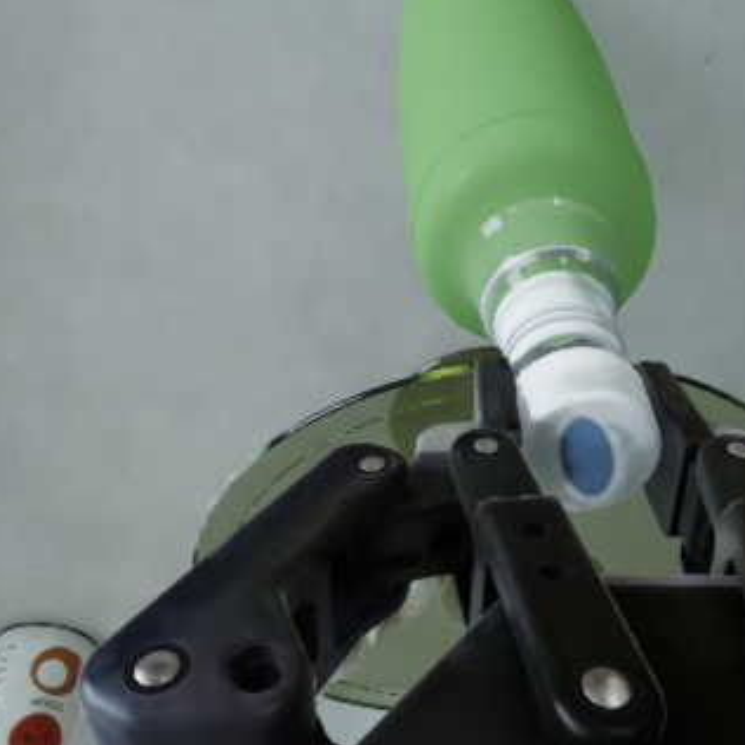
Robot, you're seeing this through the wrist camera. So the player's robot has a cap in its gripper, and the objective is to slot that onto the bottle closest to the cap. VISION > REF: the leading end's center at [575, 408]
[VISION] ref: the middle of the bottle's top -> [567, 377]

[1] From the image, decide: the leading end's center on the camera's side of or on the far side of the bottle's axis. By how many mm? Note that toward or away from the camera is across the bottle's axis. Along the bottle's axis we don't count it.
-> far side, 0.1 mm
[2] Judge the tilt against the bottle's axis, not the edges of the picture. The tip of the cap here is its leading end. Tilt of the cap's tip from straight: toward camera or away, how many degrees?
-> Away, 10°
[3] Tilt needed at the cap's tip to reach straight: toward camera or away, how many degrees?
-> Toward, 10°
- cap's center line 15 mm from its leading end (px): [585, 452]
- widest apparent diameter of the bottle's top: 118 px
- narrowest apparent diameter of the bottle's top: 84 px
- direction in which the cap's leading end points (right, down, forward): [-0.04, -0.62, 0.78]
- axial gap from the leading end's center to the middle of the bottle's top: 9.5 mm
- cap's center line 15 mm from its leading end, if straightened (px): [588, 461]
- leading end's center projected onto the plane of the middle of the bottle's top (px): [567, 377]
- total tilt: 10°
